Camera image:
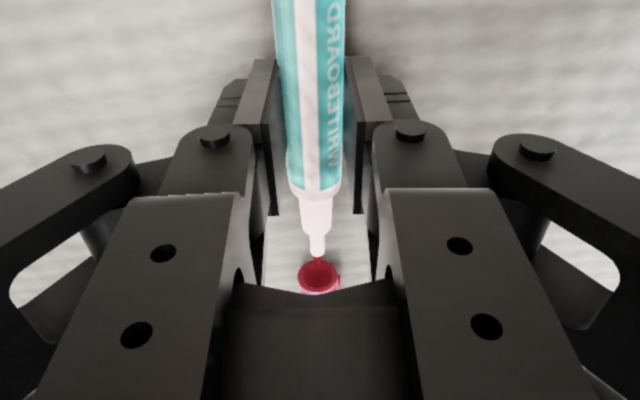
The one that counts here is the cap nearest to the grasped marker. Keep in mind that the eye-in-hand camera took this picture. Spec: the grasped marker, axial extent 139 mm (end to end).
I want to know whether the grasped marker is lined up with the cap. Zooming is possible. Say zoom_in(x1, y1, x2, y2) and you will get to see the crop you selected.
zoom_in(250, 200, 370, 320)
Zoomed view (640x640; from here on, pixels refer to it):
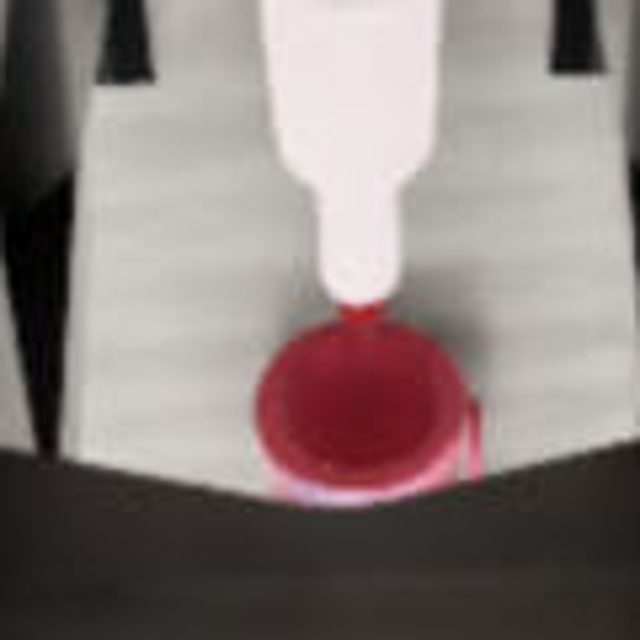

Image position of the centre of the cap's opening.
[360, 399]

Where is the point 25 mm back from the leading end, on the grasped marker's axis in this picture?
[352, 67]

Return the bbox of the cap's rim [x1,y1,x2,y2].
[280, 335, 440, 467]

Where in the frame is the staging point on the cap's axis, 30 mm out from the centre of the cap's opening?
[344, 110]

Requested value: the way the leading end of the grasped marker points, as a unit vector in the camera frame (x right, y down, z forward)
[0.02, 0.73, 0.69]

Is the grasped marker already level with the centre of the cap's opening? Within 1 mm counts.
no

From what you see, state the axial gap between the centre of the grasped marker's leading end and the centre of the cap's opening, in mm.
7.2 mm

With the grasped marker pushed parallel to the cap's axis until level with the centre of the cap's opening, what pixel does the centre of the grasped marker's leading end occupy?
[365, 380]

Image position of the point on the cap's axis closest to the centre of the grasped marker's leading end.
[357, 337]
